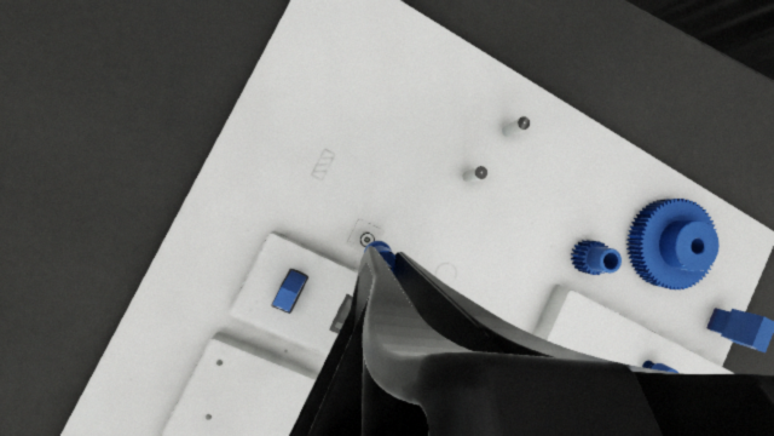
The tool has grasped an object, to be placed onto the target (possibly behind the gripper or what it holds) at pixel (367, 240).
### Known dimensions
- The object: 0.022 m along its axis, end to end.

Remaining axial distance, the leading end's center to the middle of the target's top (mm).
Can't tell exactly when looking along the axis: roughly 6 to 24 mm. A look from the side would help.
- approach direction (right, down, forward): [-0.14, -0.02, 0.99]
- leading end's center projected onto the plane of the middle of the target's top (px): (374, 249)
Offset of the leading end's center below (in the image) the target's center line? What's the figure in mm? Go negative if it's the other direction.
5
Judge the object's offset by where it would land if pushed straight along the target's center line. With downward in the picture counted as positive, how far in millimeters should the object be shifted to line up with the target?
-5 mm
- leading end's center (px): (377, 253)
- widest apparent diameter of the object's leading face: 28 px
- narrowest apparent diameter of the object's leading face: 26 px
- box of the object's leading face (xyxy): [363, 240, 390, 266]
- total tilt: 13°
